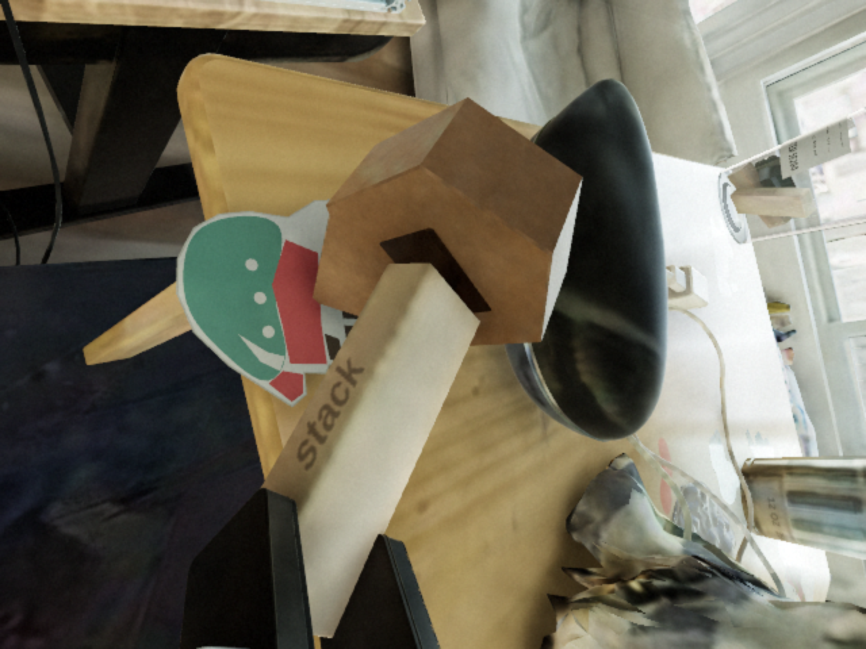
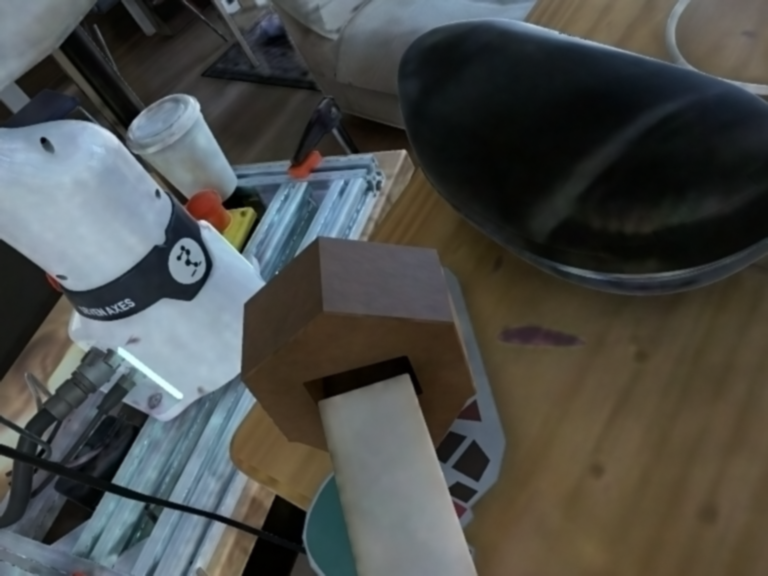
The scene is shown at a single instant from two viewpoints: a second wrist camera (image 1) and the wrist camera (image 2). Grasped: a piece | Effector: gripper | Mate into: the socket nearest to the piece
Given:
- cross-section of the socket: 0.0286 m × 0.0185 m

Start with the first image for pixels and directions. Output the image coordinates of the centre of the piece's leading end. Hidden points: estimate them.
[436, 292]
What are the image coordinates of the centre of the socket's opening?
[436, 277]
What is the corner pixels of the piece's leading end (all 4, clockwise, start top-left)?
[388, 262], [431, 261], [481, 321], [439, 317]
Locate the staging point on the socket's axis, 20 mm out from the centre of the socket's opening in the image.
[402, 337]
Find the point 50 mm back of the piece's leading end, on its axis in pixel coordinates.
[337, 486]
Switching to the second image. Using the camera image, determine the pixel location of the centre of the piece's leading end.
[367, 398]
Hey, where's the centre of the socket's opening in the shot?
[364, 388]
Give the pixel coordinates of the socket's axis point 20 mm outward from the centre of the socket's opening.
[371, 454]
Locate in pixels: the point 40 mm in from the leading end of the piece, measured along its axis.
[410, 550]
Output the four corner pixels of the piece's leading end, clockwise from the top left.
[316, 400], [408, 371], [414, 397], [328, 424]
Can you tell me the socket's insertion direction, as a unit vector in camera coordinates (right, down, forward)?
[-0.11, -0.71, 0.69]
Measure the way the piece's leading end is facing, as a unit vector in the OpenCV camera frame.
[-0.26, -0.75, 0.61]
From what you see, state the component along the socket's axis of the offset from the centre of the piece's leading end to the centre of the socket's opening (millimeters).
5 mm
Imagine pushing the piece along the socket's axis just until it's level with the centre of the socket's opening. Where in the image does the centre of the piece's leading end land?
[365, 383]
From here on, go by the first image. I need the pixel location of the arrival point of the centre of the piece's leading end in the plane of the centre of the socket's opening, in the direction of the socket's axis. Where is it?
[443, 278]
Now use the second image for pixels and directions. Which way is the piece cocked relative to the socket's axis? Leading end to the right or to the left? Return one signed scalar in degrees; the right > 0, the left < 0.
-8
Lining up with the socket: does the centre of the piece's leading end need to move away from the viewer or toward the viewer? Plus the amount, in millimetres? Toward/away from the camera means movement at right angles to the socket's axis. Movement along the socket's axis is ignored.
away, 2 mm
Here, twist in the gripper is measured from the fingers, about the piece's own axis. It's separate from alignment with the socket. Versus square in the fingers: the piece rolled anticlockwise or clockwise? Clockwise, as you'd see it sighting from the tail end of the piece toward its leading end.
clockwise
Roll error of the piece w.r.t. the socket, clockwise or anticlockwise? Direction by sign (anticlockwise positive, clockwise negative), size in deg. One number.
-6
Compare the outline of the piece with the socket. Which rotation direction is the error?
Clockwise
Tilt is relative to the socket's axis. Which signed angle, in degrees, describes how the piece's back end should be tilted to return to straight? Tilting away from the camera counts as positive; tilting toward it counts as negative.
-5°
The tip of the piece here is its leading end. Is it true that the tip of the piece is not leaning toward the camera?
No
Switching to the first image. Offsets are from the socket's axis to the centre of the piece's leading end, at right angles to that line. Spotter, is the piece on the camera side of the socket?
Yes
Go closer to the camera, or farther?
Farther.
